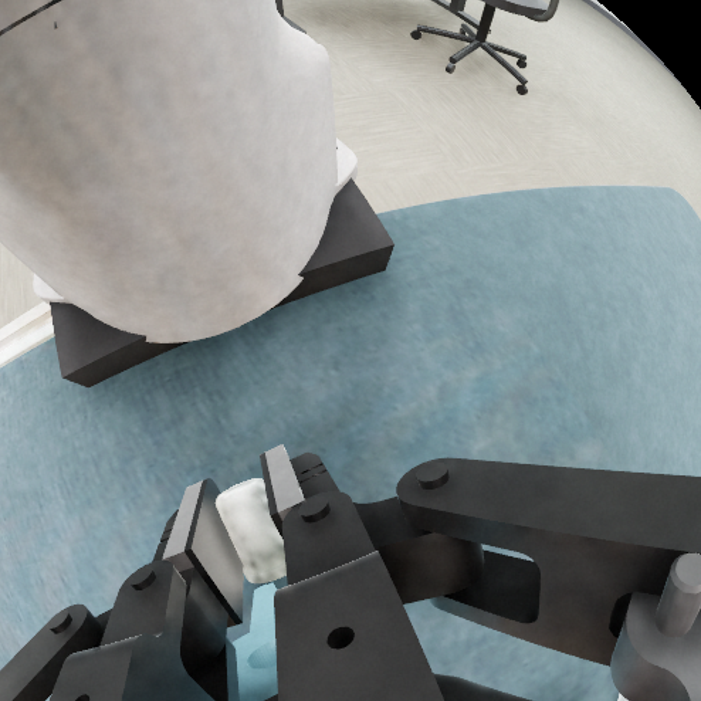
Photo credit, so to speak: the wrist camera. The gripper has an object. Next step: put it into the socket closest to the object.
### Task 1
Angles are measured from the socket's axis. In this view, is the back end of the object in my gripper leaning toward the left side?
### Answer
Yes

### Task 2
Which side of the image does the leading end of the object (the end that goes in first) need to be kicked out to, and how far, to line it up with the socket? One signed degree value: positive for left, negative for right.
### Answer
2°

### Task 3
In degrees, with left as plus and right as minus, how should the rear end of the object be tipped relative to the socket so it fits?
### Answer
-2°

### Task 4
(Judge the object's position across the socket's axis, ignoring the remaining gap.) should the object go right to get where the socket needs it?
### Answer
no

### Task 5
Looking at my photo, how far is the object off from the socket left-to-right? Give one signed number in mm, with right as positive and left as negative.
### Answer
+9.6 mm

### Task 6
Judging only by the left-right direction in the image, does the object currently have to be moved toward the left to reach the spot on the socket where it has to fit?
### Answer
Yes

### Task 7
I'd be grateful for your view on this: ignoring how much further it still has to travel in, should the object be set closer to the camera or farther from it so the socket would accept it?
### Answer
farther

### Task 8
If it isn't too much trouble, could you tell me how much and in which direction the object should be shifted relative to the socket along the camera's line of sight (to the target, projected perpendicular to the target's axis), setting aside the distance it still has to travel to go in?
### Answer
3.1 mm away from the camera

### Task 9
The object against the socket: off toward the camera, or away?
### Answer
toward the camera

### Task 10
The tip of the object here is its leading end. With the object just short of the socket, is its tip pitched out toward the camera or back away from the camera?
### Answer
Back away from the camera

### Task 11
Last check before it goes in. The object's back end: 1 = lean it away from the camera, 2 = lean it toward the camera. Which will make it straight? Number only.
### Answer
1

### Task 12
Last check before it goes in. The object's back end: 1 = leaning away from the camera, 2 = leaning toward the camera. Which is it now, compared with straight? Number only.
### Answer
2
